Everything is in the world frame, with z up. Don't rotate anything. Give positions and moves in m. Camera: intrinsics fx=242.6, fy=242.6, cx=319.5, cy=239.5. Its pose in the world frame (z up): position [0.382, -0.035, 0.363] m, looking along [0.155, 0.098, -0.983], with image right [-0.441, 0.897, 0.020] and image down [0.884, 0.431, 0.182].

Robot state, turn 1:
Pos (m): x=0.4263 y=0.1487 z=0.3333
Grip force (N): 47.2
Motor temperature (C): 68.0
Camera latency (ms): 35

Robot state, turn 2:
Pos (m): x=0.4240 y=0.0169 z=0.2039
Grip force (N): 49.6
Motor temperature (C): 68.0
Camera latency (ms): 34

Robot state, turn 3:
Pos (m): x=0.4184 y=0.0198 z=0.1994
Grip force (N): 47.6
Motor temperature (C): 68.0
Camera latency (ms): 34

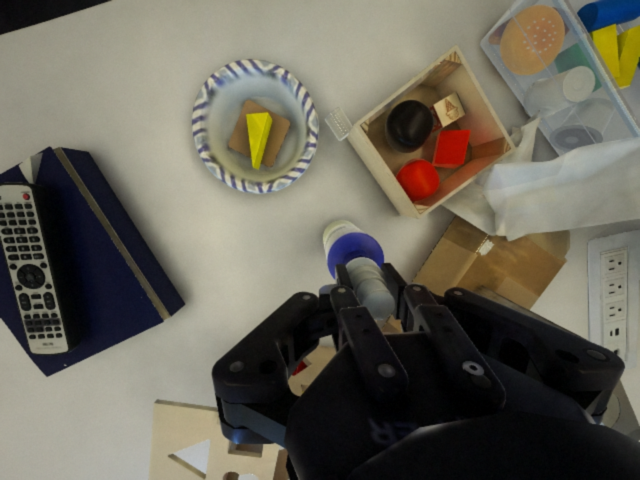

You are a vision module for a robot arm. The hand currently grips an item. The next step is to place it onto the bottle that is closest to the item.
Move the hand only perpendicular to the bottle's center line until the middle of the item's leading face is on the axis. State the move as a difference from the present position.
x=-0.0011 y=0.0025 z=0.0000
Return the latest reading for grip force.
47.6 N
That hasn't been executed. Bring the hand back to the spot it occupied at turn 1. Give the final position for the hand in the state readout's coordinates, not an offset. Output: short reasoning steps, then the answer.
Now at x=0.4184 y=0.0198 z=0.1994
Move by x=0.0079 y=0.1289 z=0.1339
x: 0.4184 + 0.0079 = 0.4263
y: 0.0198 + 0.1289 = 0.1487
z: 0.1994 + 0.1339 = 0.3333
Answer: x=0.4263 y=0.1487 z=0.3333
